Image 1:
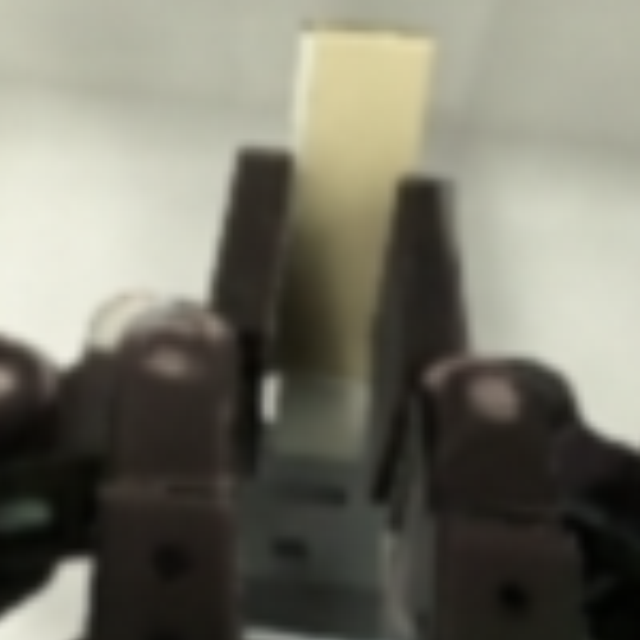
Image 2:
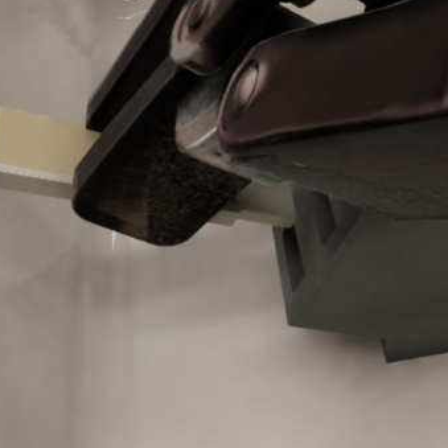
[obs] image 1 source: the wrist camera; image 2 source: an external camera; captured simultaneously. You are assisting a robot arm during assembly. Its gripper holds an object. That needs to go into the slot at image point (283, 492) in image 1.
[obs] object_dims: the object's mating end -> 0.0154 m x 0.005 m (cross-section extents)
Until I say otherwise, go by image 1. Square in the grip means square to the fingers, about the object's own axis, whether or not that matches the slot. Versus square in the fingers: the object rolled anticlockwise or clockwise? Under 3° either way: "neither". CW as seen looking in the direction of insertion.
neither
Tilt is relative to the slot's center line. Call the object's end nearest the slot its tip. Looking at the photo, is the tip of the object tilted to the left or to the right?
To the right.
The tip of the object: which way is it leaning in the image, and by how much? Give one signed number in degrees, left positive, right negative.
-2°
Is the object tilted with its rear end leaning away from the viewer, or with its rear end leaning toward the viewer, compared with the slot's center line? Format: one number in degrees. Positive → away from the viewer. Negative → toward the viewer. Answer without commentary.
-1
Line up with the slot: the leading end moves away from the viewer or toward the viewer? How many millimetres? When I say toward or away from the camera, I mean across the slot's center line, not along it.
toward, 4.0 mm
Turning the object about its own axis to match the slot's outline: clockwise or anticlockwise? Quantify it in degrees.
anticlockwise, 4°
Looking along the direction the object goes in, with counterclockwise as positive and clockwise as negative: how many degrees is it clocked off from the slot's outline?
-4°
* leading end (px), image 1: [315, 452]
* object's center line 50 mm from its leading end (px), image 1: [361, 79]
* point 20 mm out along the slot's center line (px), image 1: [304, 355]
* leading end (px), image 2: [290, 199]
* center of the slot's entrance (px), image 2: [321, 205]
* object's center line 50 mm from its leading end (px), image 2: [22, 151]
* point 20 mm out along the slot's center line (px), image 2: [221, 185]
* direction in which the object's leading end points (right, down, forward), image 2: [0.93, 0.13, 0.35]
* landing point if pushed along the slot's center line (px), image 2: [311, 203]
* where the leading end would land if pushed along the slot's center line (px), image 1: [310, 481]
